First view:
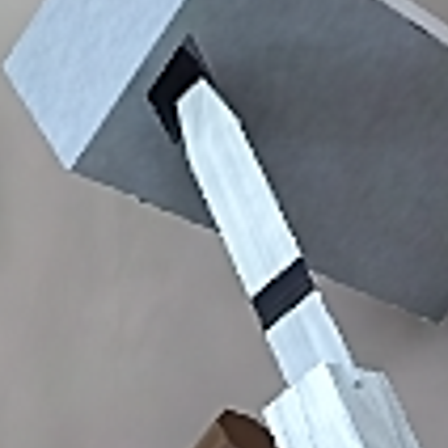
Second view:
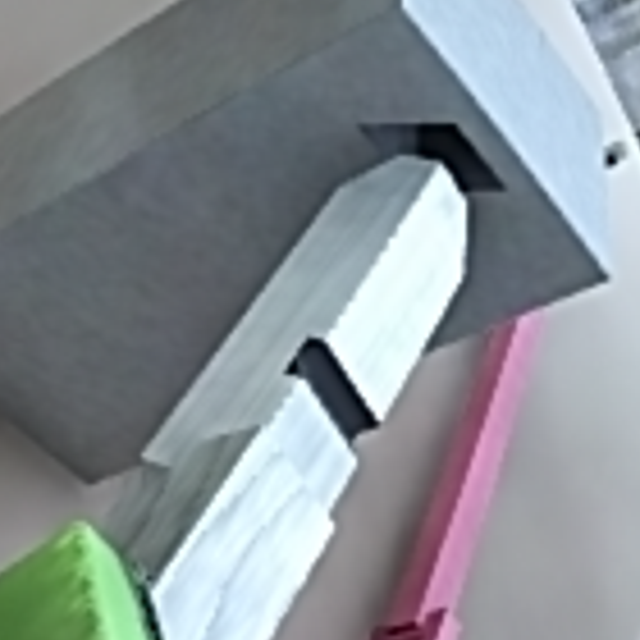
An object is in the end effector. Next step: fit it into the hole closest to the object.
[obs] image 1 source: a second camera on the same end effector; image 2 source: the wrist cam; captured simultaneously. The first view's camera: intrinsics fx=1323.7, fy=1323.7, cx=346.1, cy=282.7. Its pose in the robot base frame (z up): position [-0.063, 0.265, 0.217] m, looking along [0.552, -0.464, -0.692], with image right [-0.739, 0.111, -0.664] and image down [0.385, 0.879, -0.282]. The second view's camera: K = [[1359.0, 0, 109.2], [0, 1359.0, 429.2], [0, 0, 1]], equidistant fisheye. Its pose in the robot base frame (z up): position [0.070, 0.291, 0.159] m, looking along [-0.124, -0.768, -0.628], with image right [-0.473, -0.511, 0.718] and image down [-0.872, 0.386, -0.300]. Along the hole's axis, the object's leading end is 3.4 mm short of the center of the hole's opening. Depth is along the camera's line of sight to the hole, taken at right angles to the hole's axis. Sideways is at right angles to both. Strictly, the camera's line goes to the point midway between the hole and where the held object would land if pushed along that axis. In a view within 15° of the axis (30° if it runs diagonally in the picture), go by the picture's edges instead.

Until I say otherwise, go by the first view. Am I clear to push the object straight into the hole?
Not yet. Swing the object's back end 11° right and 14° towards the camera, pivoting on its leading end. Then guide it straight in.
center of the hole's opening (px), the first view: (182, 90)
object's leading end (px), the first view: (192, 98)
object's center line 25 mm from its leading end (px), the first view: (249, 221)
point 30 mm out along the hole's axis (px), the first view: (261, 189)
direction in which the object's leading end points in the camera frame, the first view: [-0.39, -0.79, 0.47]
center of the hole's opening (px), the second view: (433, 157)
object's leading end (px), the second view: (434, 179)
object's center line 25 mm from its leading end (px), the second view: (358, 297)
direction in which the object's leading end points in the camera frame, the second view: [0.49, -0.63, 0.61]
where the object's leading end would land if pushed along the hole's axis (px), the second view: (435, 161)
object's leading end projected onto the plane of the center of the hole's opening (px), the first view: (184, 88)
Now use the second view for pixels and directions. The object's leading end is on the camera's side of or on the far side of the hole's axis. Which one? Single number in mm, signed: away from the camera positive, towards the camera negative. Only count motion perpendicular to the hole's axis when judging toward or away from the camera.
0
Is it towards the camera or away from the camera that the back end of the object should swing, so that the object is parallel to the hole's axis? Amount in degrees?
8° away
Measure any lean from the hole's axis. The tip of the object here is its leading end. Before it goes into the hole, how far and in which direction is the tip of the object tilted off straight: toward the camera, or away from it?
8° away from the camera
